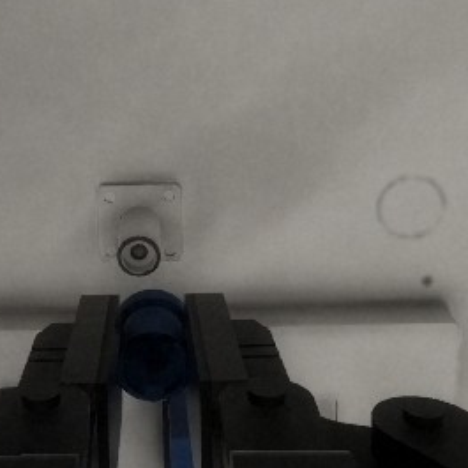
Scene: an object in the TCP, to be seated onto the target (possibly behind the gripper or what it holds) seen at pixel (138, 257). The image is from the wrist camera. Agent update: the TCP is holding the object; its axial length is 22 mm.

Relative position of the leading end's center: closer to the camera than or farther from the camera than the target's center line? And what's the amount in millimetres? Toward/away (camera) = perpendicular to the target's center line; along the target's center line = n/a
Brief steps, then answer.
Leading end at [152, 322], target at [138, 257]
Gap along the axis ≈ 7.2 mm
Pushed straight on, it lands at [152, 303]
Its miss has a component of 46.0 px farther from the camera
Scale that way ≈ 4.74 px/mm
Offset = 46.0 / 4.74 = 9.7 mm
Answer: Farther, 9.7 mm
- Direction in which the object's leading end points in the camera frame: [0.00, -0.22, 0.98]
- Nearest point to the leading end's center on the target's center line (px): [138, 275]
